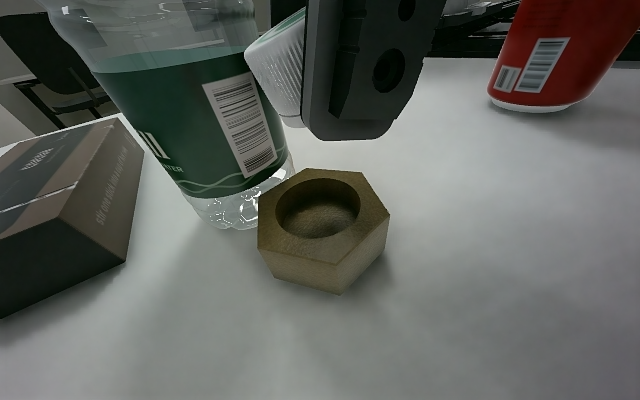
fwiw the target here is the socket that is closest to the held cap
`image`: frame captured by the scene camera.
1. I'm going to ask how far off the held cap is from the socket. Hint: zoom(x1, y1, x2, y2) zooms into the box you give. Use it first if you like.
zoom(110, 0, 460, 350)
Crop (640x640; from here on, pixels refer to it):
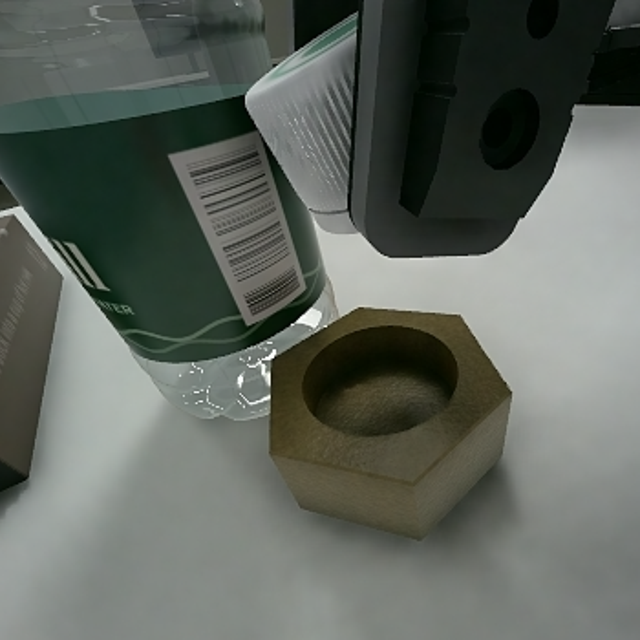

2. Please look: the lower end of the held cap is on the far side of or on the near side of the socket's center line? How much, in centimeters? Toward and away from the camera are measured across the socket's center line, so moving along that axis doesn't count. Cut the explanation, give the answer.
Far side, 0.63 cm

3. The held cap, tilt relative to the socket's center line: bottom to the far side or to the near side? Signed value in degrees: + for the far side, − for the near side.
4.6

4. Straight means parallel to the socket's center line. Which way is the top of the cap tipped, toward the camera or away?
toward

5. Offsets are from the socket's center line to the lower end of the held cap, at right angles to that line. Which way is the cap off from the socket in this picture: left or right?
right

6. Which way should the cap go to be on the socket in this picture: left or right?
left

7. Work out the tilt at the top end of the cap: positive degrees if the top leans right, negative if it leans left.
-17.4°

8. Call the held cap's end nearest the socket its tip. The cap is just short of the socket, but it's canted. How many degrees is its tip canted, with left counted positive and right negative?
-17.4°
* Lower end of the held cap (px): [395, 177]
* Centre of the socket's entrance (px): [378, 372]
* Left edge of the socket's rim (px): [302, 382]
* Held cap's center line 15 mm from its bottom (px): [353, 74]
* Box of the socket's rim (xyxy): [302, 325, 458, 436]
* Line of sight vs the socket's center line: 46.8°
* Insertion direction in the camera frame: [0.12, 0.73, 0.67]

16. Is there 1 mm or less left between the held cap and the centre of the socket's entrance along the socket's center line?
No
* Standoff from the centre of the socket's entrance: 3.76 cm
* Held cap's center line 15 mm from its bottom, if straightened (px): [384, 61]
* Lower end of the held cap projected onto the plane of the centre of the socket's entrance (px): [411, 349]
